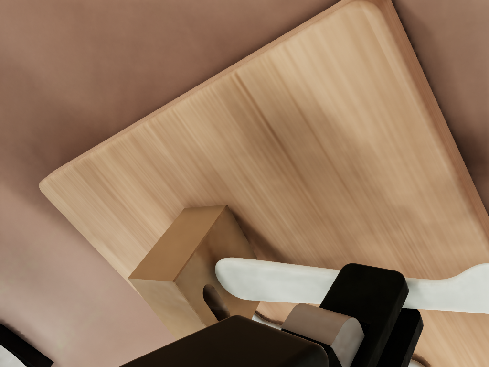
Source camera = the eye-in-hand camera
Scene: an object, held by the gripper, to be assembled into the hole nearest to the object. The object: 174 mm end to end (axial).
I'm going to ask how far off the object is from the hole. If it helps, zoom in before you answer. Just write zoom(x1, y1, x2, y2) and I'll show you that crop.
zoom(160, 190, 330, 360)
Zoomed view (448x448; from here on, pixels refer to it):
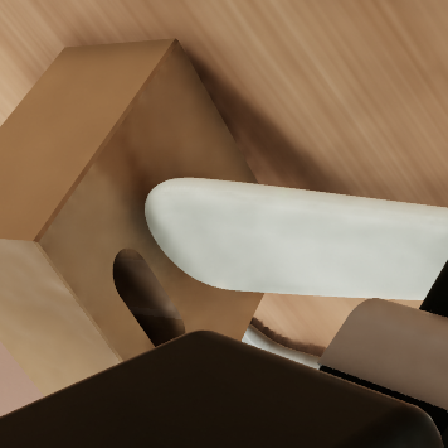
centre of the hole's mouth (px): (150,304)
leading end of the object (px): (157,230)
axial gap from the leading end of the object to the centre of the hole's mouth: 0.3 mm
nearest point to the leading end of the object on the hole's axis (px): (151,304)
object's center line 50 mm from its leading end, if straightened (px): (424,245)
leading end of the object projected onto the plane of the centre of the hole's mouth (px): (155,230)
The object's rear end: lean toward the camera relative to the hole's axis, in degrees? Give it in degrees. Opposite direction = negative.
1
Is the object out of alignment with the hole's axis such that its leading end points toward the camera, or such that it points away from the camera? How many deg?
away, 1°
